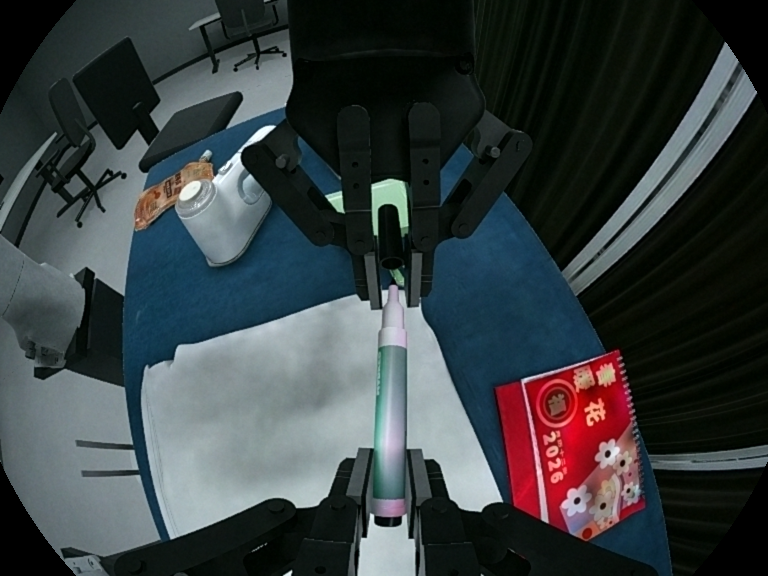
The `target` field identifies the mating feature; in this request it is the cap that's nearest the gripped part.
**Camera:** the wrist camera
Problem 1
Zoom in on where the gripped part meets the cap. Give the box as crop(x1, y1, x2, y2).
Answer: crop(350, 240, 450, 340)
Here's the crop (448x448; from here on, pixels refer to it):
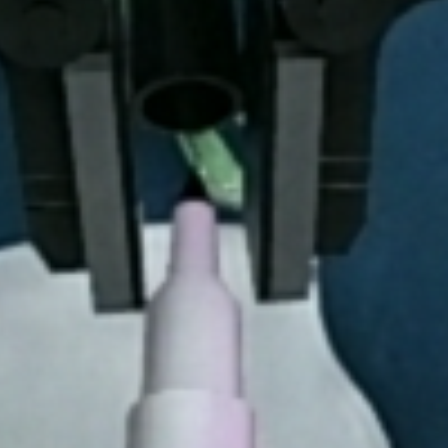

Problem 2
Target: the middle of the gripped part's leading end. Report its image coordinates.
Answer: (195, 174)

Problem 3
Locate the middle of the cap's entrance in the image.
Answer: (187, 106)

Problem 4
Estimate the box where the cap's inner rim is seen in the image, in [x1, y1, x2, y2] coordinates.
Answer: [141, 81, 233, 130]

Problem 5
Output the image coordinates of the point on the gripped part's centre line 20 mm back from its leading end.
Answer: (193, 309)

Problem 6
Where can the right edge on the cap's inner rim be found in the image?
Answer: (233, 103)

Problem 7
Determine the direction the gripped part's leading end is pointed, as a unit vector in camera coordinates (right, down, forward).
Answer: [0.03, -0.84, 0.55]

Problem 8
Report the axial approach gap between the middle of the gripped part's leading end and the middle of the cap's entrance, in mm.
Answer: 10.5 mm

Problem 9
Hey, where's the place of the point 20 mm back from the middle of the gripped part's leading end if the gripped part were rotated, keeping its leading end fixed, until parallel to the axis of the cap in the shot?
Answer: (205, 317)

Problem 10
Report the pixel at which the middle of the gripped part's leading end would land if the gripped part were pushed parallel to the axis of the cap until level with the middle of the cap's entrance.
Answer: (189, 105)

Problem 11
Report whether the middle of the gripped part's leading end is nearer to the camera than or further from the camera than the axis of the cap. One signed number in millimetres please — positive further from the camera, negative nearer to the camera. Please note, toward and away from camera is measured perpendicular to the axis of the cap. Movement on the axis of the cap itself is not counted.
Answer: -0.3

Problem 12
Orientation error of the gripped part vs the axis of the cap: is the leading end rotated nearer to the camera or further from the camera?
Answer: further
